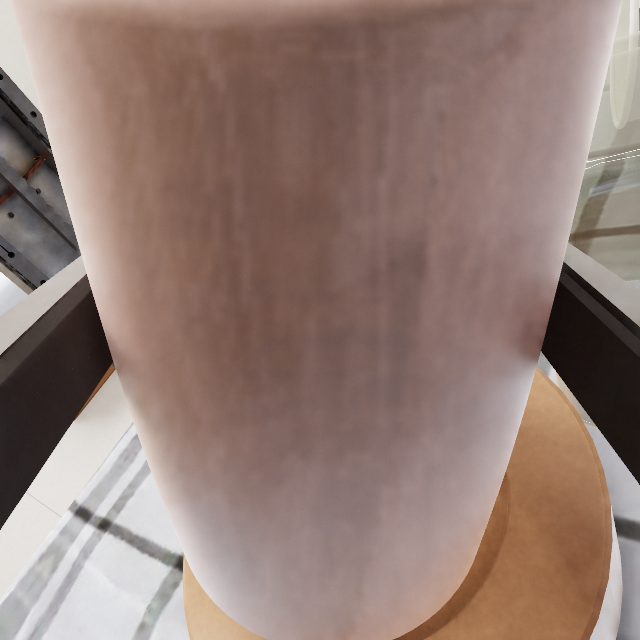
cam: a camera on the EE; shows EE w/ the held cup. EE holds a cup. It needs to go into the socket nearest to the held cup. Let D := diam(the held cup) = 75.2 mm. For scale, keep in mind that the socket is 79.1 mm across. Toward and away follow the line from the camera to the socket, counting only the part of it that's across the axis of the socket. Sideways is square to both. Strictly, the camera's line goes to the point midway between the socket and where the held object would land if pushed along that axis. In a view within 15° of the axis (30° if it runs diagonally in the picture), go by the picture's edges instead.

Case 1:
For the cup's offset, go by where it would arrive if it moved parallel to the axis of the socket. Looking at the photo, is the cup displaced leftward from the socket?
Yes

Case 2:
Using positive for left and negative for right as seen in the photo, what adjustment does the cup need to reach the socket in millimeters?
-3.8 mm

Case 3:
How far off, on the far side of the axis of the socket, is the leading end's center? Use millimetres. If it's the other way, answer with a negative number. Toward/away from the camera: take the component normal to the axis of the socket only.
-3.4

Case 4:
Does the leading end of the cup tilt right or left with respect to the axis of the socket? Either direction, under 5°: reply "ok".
left

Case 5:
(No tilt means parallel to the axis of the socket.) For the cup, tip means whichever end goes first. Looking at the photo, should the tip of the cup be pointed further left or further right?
It should be pointed further right.

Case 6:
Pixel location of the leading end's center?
(329, 476)

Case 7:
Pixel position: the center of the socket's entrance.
(361, 490)

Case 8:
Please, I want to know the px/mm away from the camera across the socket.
3.1

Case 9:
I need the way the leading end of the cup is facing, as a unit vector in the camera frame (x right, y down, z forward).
[0.02, 0.73, 0.68]

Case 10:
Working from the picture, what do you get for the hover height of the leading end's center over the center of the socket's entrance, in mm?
19.1 mm

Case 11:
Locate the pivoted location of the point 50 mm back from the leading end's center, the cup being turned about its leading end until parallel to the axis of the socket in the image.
(213, 358)

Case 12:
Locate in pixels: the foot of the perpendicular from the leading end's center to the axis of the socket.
(332, 458)

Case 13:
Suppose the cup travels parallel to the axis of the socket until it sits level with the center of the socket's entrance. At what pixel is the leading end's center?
(359, 507)
